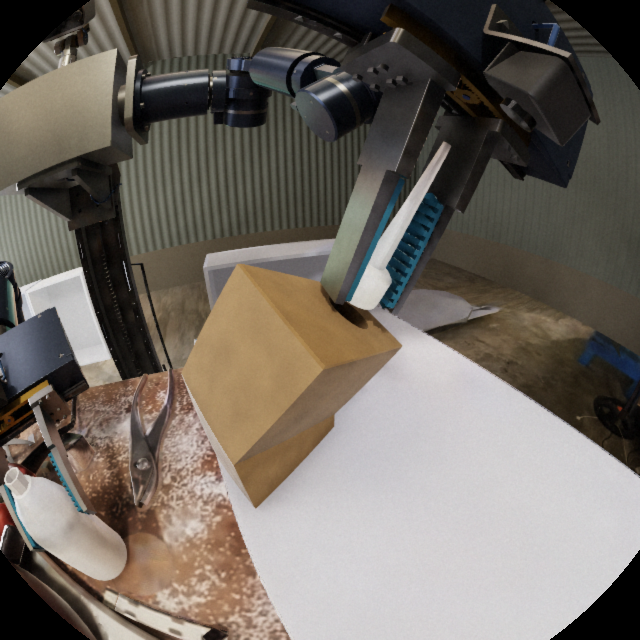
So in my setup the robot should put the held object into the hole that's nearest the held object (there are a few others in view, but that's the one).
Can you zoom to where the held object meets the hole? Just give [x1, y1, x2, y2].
[260, 140, 480, 360]
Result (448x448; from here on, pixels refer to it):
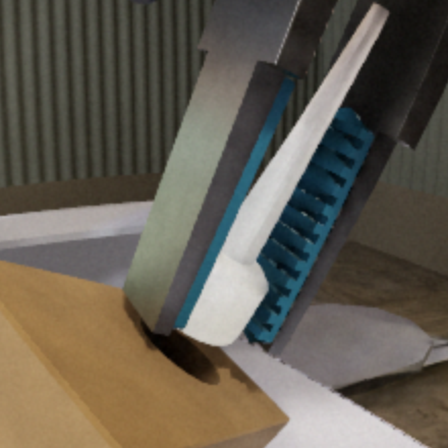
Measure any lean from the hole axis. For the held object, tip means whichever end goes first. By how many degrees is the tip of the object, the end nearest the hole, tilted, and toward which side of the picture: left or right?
6° to the right
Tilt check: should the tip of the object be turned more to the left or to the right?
left
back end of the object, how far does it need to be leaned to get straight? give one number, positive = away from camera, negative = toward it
+16°
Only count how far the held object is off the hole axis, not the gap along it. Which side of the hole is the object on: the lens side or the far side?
the far side
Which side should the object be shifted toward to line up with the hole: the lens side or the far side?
the lens side
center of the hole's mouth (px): (181, 350)
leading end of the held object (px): (196, 314)
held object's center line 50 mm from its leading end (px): (325, 102)
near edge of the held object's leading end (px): (182, 333)
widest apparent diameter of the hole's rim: 101 px
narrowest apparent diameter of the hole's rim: 28 px
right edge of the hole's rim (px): (220, 382)
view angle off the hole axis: 74 degrees
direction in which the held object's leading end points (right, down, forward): [-0.40, 0.70, 0.59]
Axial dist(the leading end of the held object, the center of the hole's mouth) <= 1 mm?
no
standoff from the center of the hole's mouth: 7.3 mm
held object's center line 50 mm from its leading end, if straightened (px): (347, 126)
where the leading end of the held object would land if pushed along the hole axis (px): (175, 340)
